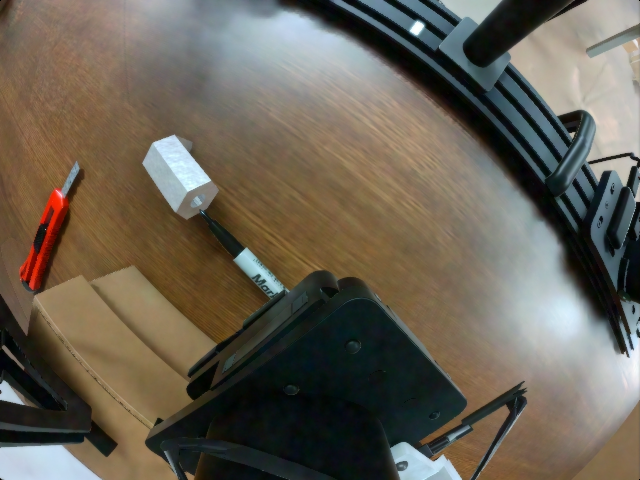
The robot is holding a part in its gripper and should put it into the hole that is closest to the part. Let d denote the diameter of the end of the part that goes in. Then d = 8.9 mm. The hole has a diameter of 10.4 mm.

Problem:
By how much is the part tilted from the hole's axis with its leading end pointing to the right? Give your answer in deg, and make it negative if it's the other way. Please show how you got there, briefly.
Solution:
Leading end at (199, 209)
50 mm back along its center line: (257, 272)
If it were straight, that would be at (253, 275)
The difference has a component of 5.0 px to the right
At about 1.78 px/mm, that's 5.0 / 1.78 = 2.8 mm
Its back end leans asin(2.8 / 50) = 3° that way, so its leading end points to the left
Answer: -3
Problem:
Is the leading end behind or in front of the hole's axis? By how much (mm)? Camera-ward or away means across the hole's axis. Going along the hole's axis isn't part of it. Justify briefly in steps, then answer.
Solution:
Leading end at (199, 209), hole at (198, 200)
Gap along the axis ≈ 3.5 mm
Pushed straight in, it lands at (196, 205)
Its miss has a component of 2.3 px away from the viewer
Scale that way ≈ 0.82 px/mm
Offset = 2.3 / 0.82 = 2.8 mm
Answer: 2.8 mm behind
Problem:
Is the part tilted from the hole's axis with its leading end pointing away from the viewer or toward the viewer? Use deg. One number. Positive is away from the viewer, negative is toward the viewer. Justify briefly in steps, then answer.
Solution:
If it were straight, the part would be seen about 62° from end-on
It's seen about 80° from end-on
Its back end leans 80 - 62 = 18° away from the viewer, so its leading end points toward the viewer
Answer: -18
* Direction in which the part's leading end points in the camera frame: [-0.66, -0.73, -0.19]
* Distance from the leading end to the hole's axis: 3.7 mm
